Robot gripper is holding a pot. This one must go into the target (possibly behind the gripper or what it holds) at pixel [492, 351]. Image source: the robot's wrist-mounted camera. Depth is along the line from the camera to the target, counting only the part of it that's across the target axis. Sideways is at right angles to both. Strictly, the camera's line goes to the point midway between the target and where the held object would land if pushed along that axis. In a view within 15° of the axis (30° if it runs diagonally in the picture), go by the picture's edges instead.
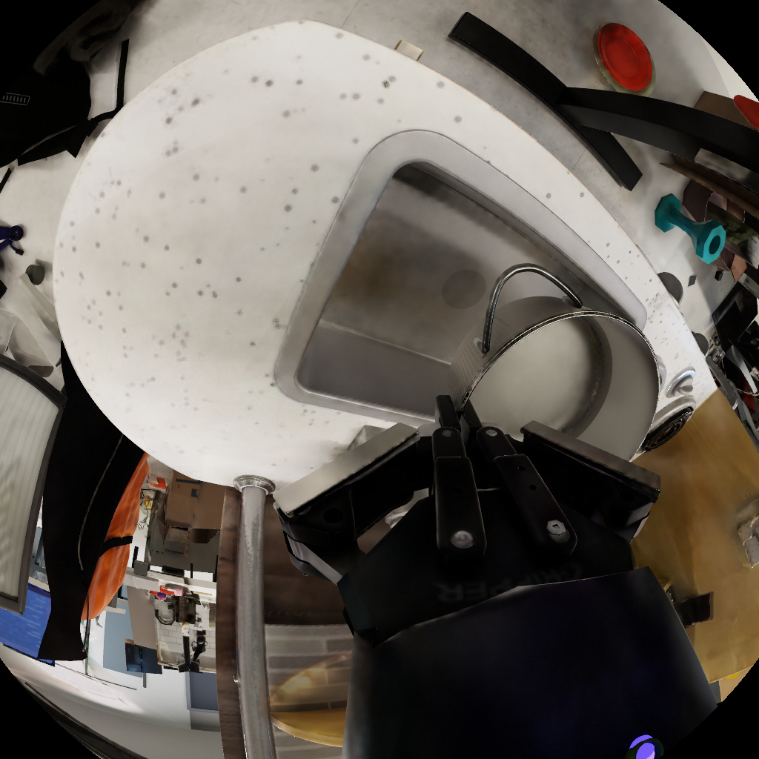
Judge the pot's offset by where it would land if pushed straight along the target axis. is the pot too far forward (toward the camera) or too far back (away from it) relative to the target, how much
too far back, 21 mm
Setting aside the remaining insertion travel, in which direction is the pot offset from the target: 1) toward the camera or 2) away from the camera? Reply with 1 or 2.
2
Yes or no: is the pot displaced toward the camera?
No
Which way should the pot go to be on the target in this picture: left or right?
left
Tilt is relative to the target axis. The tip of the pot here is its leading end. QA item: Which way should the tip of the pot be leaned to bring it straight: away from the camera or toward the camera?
The tip should be leaned 21.4° toward the camera.
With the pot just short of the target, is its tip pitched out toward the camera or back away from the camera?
Back away from the camera
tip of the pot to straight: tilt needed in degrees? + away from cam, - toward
-21.4°
